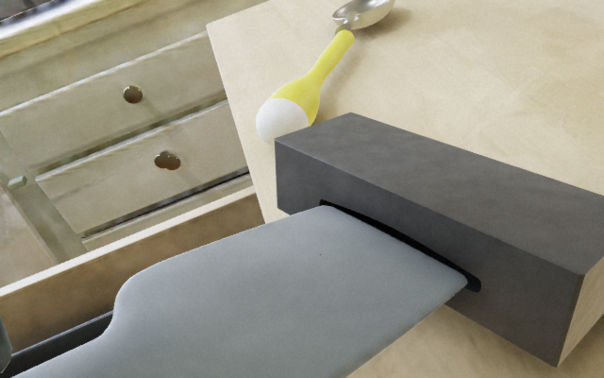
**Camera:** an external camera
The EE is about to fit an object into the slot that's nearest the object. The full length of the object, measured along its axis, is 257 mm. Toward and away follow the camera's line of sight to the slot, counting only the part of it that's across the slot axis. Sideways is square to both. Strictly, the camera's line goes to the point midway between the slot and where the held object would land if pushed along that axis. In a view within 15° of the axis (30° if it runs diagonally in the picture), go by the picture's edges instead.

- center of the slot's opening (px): (389, 239)
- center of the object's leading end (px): (390, 236)
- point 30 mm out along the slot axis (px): (316, 283)
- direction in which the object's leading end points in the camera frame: [0.75, -0.28, 0.61]
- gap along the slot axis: 2 mm
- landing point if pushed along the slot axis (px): (394, 234)

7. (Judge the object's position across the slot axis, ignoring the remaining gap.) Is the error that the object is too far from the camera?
No

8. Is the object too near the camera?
Yes

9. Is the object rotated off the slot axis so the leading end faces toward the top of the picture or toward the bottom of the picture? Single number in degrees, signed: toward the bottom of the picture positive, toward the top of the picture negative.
+2

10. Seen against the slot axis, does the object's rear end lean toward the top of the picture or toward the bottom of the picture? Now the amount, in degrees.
up, 2 degrees

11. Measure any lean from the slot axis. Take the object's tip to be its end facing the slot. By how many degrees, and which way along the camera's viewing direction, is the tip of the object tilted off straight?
2° away from the camera

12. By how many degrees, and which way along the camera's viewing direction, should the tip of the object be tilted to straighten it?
2° toward the camera
